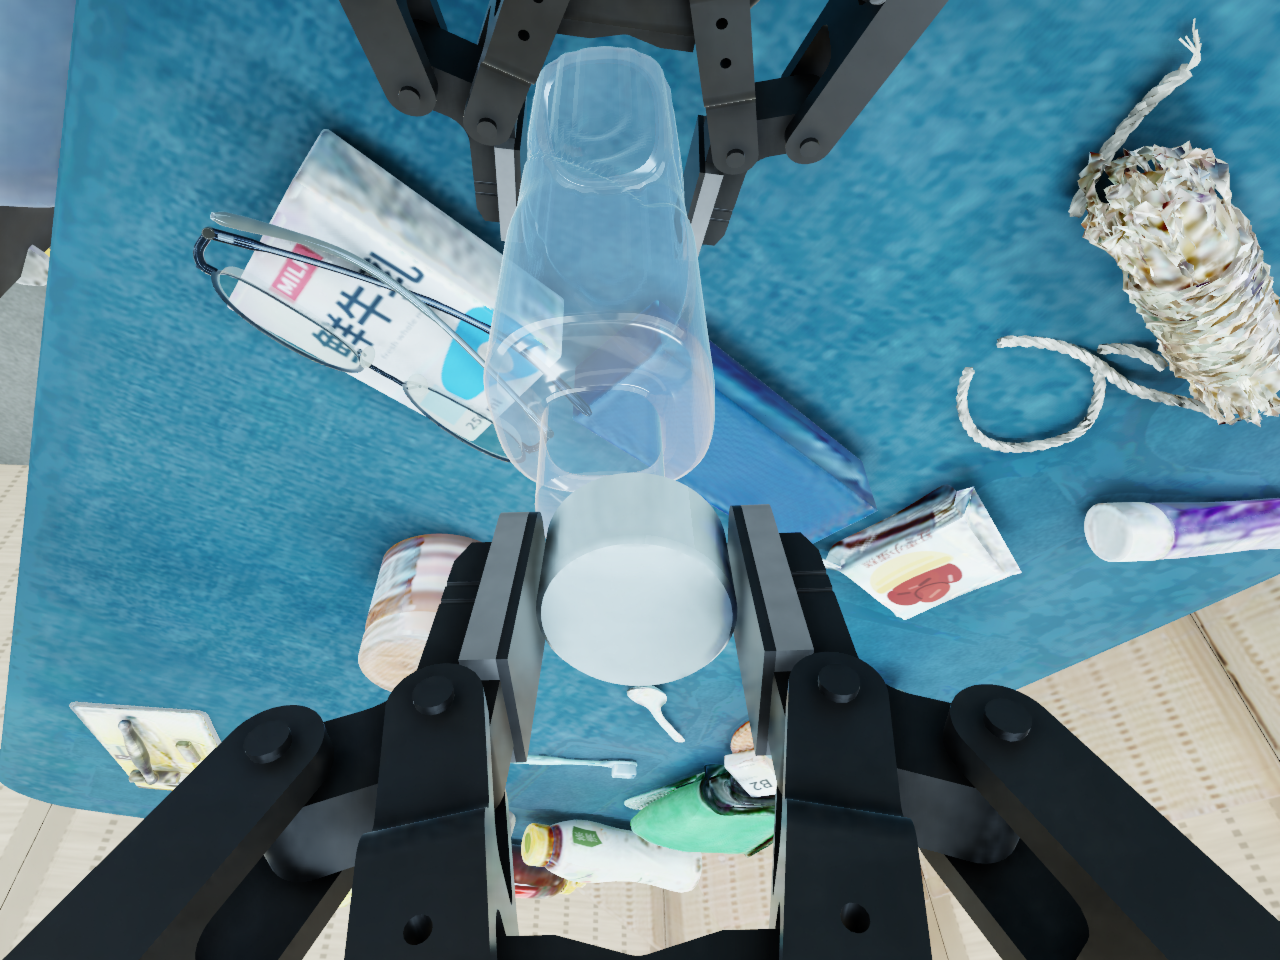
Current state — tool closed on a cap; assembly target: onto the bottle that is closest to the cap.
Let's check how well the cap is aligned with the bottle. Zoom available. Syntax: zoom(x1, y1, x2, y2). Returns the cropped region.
zoom(480, 420, 840, 780)
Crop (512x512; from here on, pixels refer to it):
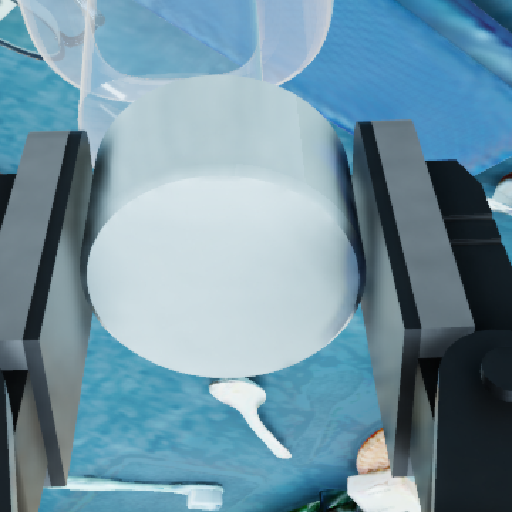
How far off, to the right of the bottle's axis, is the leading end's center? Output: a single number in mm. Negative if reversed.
6.3
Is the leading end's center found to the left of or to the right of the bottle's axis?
Right
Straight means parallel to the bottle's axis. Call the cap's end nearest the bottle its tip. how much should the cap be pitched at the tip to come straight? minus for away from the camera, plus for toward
+14°
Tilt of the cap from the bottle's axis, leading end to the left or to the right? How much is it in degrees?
Right, 2°
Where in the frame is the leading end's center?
[222, 184]
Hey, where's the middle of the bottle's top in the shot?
[174, 138]
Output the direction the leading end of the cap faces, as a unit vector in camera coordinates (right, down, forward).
[0.00, -0.56, 0.83]
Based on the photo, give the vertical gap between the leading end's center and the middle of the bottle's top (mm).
7.6 mm
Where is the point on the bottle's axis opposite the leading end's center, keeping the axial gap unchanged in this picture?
[174, 183]
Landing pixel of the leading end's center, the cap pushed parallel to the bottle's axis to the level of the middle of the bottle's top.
[221, 139]
